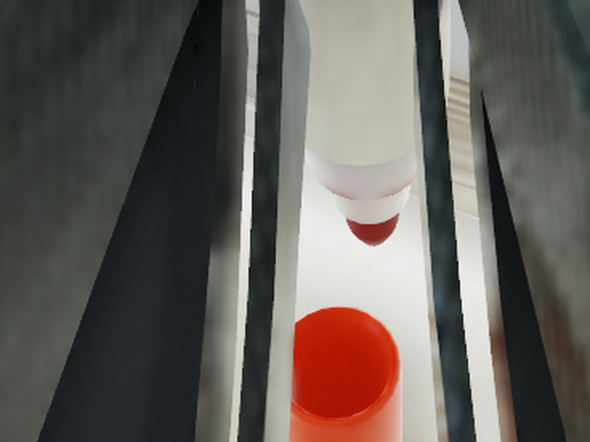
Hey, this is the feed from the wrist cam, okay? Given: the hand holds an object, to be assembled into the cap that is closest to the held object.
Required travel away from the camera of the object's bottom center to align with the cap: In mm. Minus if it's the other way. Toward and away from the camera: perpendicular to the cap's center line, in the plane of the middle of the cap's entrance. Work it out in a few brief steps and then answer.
Bottom at (374, 236), cap at (336, 363)
Gap along the axis ≈ 20.7 mm
Pushed straight in, it lands at (381, 363)
Its miss has a component of 5.4 px closer to the camera
Scale that way ≈ 11.66 px/mm
Offset = 5.4 / 11.66 = 0.5 mm
Answer: 0.5
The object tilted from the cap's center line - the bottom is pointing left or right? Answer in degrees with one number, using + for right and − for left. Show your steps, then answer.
Bottom at (374, 236)
20 mm back along its center line: (362, 91)
If it were straight, that would be at (364, 76)
The difference has a component of 3.2 px left
At about 15.98 px/mm, that's 3.2 / 15.98 = 0.2 mm
Its top leans asin(0.2 / 20) = 1° that way, so its bottom points right
Answer: 1
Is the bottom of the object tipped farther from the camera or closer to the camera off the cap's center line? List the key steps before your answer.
If it were straight, the object would be seen about 29° from end-on
It's seen about 26° from end-on
Its top leans 29 - 26 = 3° closer to the camera, so its bottom points farther from the camera
Answer: Farther
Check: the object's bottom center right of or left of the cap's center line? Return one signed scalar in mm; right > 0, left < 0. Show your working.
Bottom at (374, 236), cap at (336, 363)
Gap along the axis ≈ 20.7 mm
Pushed straight in, it lands at (381, 363)
Its miss has a component of 45.4 px right
Scale that way ≈ 12.17 px/mm
Offset = 45.4 / 12.17 = 3.7 mm
Answer: 3.7
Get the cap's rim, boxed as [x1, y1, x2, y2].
[281, 312, 390, 417]
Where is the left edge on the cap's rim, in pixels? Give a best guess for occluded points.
(281, 369)
